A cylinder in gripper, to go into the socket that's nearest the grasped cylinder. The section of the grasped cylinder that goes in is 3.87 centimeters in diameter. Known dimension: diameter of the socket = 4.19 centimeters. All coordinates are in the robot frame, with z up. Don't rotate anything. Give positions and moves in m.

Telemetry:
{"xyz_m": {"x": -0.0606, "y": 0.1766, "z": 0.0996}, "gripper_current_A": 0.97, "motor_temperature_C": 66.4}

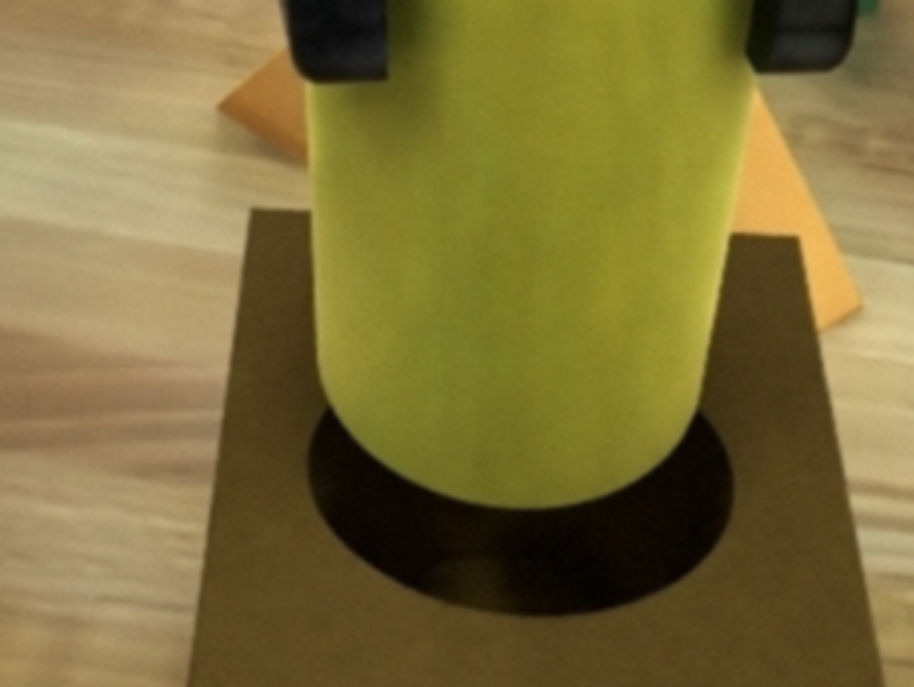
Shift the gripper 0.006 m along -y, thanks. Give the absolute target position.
{"x": -0.0606, "y": 0.1706, "z": 0.0996}
